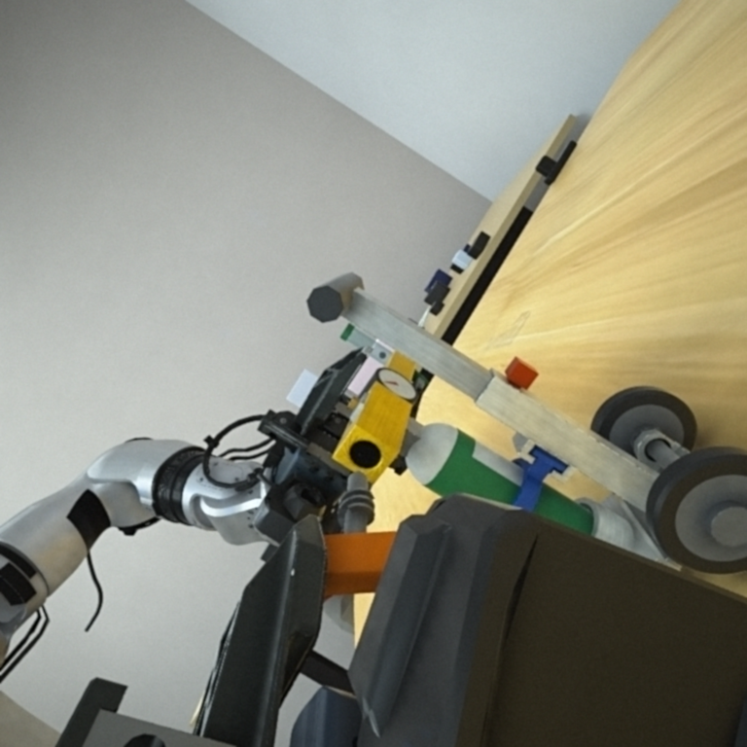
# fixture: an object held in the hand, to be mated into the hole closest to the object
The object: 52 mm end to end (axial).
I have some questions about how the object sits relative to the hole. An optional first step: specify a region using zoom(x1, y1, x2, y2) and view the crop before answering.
zoom(270, 420, 400, 550)
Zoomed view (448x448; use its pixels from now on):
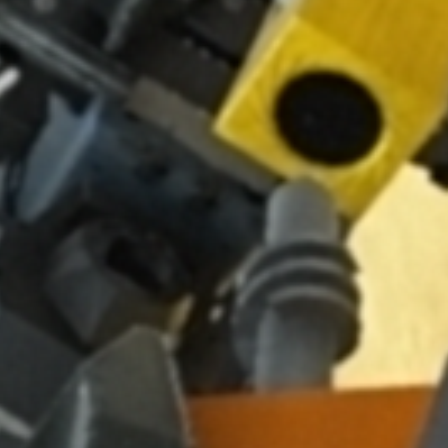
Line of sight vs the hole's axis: 34 degrees
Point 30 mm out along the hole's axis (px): [266, 285]
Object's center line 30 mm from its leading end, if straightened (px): [235, 373]
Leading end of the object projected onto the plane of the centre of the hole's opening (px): [334, 103]
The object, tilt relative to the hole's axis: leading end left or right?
Left
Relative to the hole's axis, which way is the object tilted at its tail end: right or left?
Right
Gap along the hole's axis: 15.6 mm
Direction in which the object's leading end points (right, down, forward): [0.00, -0.41, 0.91]
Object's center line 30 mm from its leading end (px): [295, 378]
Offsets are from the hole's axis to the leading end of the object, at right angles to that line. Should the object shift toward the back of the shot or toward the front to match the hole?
Toward the back
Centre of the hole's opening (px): [327, 121]
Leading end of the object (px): [305, 183]
